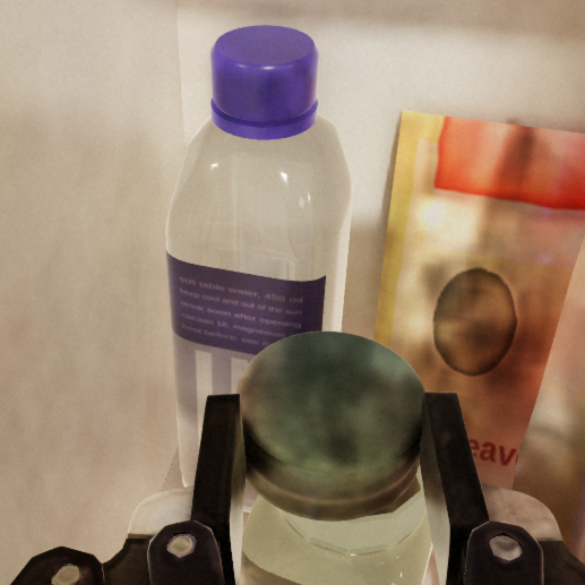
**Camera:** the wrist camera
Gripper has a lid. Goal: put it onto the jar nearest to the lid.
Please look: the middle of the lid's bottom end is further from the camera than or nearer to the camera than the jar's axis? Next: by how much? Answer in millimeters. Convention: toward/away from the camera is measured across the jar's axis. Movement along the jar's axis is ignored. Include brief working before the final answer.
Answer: Bottom at (326, 440), jar at (352, 453)
Gap along the axis ≈ 6.5 mm
Pushed straight on, it lands at (325, 457)
Its miss has a component of 8.1 px nearer to the camera
Scale that way ≈ 3.3 px/mm
Offset = 8.1 / 3.3 = 2.5 mm
Answer: nearer, 2.5 mm
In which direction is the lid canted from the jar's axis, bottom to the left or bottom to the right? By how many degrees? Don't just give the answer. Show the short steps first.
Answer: Bottom at (326, 440)
10 mm back along its center line: (328, 411)
If it were straight, that would be at (329, 412)
The difference has a component of 0.4 px to the left
At about 4.35 px/mm, that's 0.4 / 4.35 = 0.1 mm
Its top leans asin(0.1 / 10) = 1° that way, so its bottom points to the right
Answer: right, 1 degree
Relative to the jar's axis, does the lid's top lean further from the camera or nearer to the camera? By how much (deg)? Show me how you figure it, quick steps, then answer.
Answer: If it were straight, the lid would be seen about 40° from end-on
It's seen about 41° from end-on
Its top leans 41 - 40 = 1° further from the camera, so its bottom points nearer to the camera
Answer: further, 1 degree
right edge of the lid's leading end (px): (422, 452)
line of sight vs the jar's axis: 39 degrees
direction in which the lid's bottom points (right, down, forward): [0.02, 0.82, 0.57]
